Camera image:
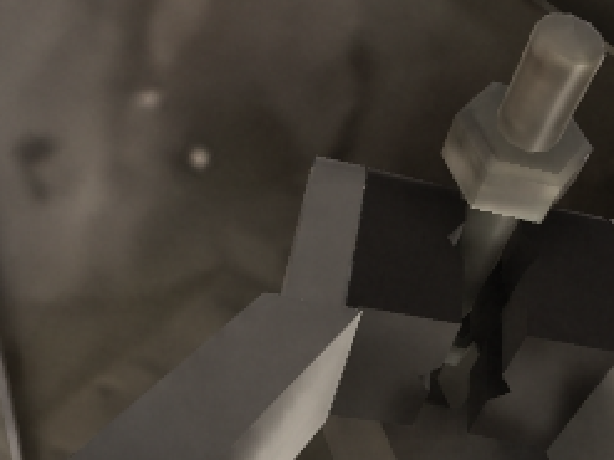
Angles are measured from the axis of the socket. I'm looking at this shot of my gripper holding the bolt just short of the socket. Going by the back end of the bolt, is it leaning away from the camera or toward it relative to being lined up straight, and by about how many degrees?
Toward the camera, 3.1°
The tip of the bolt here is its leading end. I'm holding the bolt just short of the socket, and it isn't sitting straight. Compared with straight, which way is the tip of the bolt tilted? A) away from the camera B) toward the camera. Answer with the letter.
A
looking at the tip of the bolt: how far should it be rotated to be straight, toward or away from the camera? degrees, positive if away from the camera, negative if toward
-3.1°
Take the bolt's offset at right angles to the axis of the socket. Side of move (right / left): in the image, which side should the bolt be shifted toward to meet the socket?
Right
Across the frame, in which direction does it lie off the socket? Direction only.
left
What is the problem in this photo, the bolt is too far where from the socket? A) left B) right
A
